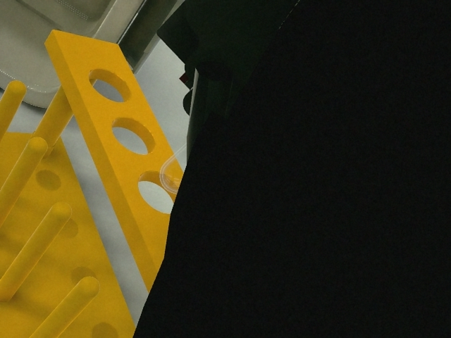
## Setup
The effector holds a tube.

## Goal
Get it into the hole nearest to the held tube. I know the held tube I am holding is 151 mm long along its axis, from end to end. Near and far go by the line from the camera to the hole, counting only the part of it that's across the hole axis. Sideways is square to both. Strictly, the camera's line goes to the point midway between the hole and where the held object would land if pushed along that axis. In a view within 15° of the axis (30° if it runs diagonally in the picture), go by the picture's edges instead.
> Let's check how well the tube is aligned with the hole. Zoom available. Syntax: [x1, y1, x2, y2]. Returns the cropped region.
[110, 150, 210, 250]
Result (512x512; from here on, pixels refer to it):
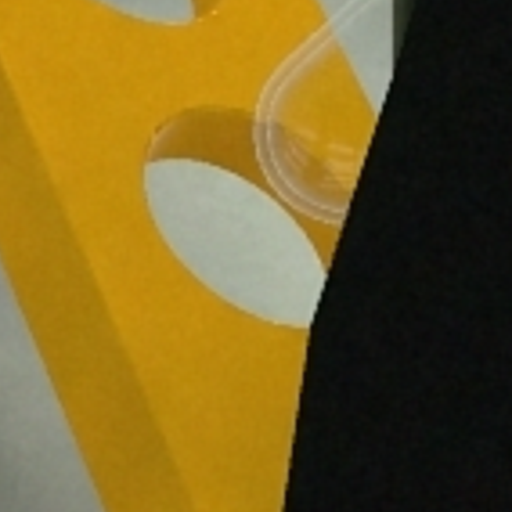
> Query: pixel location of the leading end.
(284, 189)
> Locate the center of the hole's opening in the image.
(263, 213)
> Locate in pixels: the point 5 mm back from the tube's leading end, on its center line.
(328, 149)
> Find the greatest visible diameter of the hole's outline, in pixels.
264 px
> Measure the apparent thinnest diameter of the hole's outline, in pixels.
169 px
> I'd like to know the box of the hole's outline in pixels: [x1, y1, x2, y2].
[146, 109, 374, 323]
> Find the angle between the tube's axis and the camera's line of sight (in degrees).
67 deg
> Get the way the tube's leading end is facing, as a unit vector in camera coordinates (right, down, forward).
[-0.72, 0.63, 0.28]
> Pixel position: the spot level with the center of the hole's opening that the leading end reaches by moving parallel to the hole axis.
(222, 259)
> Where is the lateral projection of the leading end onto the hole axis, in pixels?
(324, 144)
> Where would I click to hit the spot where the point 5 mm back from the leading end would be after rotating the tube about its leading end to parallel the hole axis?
(317, 151)
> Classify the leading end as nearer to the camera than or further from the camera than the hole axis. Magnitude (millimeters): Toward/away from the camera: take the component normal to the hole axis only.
nearer, 7.8 mm
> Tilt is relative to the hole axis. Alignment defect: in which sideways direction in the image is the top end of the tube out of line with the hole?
Right
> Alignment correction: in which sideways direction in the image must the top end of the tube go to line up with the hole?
Left
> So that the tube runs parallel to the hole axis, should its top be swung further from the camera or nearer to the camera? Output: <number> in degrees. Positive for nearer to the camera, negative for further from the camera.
+16
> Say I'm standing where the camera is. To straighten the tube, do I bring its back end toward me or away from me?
Toward
